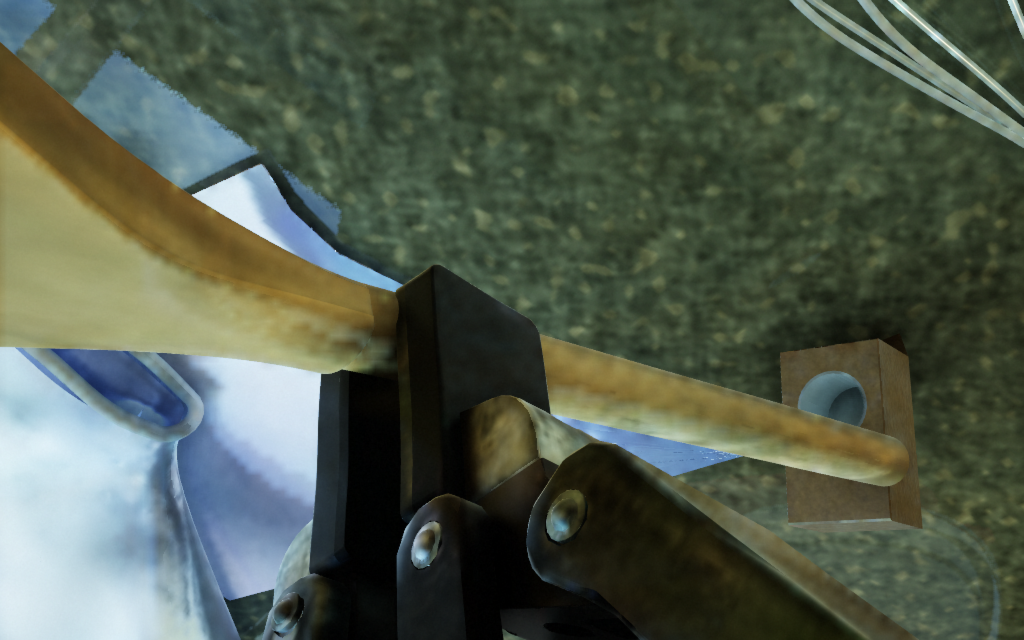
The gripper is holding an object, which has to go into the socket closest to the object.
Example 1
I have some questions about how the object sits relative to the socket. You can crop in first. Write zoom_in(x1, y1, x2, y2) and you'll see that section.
zoom_in(714, 320, 1024, 630)
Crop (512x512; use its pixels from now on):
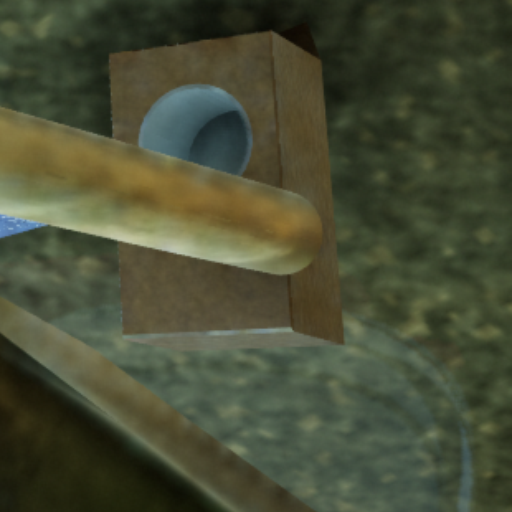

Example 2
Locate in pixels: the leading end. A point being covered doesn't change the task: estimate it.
(284, 233)

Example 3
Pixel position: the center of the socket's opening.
(194, 142)

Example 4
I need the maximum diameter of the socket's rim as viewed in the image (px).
110 px

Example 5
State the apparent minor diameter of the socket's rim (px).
103 px

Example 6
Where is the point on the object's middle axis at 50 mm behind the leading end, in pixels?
(142, 193)

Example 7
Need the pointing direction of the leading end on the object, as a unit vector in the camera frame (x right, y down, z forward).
[0.64, 0.21, 0.74]

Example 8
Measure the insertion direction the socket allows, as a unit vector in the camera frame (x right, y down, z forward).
[0.61, 0.23, 0.75]

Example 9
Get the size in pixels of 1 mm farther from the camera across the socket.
5.6

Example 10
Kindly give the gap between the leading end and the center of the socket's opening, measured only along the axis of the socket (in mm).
11 mm

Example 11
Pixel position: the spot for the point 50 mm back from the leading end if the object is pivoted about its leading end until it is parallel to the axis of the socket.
(154, 184)

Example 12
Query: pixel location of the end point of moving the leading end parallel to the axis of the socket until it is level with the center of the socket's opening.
(309, 242)

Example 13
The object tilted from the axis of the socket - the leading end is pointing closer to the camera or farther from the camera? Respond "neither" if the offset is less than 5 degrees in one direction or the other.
neither

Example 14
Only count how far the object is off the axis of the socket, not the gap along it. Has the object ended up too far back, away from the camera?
No

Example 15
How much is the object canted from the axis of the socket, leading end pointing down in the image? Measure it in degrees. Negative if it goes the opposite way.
-2

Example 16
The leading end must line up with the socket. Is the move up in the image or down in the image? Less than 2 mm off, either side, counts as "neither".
Up

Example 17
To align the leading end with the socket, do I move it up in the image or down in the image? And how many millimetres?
Up, 8 mm
